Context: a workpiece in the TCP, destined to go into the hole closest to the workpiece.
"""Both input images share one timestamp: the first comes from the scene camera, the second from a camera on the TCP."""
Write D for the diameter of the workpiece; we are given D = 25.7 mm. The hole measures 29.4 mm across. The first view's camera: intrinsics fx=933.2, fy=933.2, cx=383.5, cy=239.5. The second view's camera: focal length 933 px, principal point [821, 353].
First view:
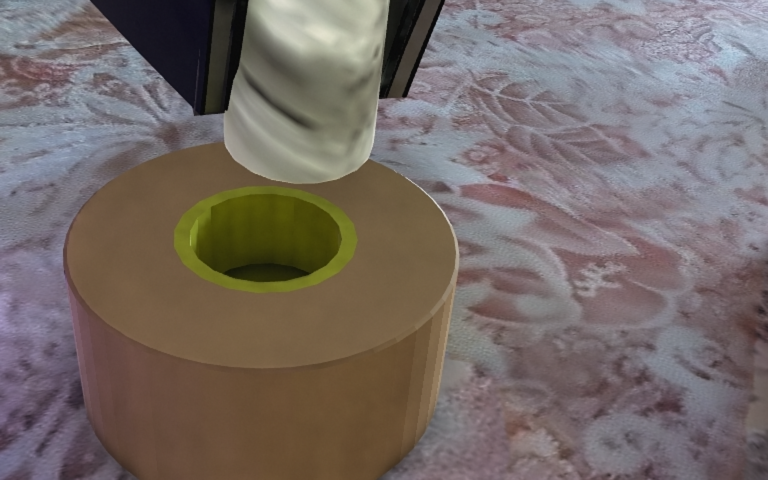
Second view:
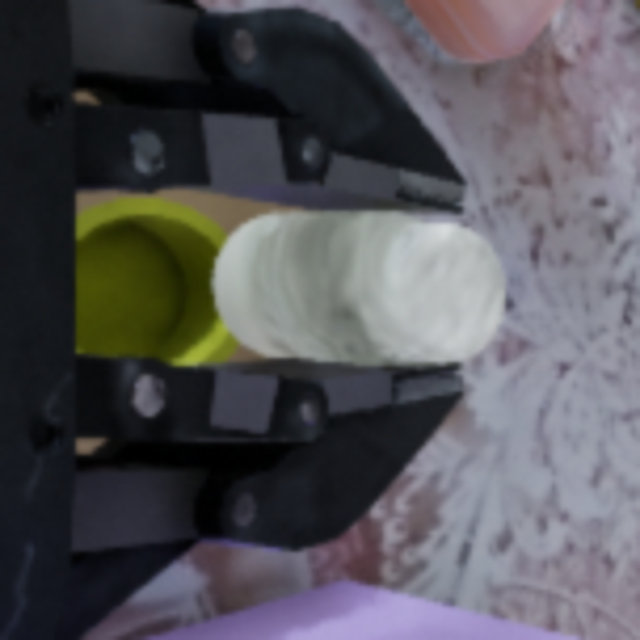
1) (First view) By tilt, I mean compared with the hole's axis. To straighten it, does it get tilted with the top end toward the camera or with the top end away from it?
Top away

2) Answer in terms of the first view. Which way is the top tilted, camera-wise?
Toward the camera.

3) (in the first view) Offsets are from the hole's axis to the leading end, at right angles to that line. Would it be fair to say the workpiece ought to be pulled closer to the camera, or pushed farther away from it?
pushed

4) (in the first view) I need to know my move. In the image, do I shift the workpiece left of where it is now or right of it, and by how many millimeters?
Left of it, 6 mm

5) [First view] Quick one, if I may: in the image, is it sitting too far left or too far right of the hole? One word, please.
right

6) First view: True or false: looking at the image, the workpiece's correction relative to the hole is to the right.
False
